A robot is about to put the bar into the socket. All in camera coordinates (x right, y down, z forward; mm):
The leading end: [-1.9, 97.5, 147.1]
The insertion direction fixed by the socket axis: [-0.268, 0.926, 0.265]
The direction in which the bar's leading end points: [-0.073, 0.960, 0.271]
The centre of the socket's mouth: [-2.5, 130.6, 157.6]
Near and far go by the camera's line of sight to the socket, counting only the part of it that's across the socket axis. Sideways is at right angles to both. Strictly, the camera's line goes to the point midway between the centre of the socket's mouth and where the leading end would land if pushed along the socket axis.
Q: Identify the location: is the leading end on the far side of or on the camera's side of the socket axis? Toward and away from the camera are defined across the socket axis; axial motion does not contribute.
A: camera's side
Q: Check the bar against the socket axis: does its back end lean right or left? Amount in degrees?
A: left, 10.8 degrees
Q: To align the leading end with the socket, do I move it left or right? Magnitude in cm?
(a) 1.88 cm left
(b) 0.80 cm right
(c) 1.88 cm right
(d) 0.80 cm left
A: b
